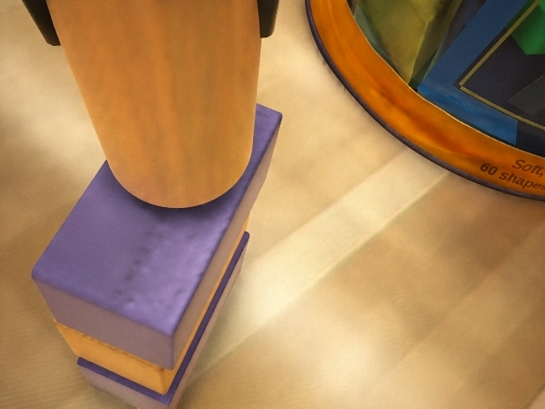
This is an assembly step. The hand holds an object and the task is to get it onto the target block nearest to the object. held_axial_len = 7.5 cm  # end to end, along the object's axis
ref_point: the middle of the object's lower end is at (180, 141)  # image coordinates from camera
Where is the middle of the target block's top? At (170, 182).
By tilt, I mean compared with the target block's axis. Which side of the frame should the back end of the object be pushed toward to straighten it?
Right
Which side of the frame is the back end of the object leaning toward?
Left
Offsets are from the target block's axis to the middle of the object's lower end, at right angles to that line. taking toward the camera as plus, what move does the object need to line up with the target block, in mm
+6 mm
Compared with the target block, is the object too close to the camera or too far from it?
Too far
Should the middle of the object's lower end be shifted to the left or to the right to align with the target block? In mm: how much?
3 mm left
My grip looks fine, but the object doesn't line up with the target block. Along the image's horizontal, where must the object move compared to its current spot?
To the left of it.
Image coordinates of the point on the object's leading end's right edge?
(253, 139)
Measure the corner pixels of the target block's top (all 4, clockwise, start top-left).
(167, 65), (284, 111), (174, 336), (26, 272)
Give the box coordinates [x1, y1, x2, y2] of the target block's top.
[26, 65, 284, 336]
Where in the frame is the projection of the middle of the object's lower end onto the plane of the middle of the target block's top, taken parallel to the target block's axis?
(180, 165)
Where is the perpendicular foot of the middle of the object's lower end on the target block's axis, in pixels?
(170, 159)
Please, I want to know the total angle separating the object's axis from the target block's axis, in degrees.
6
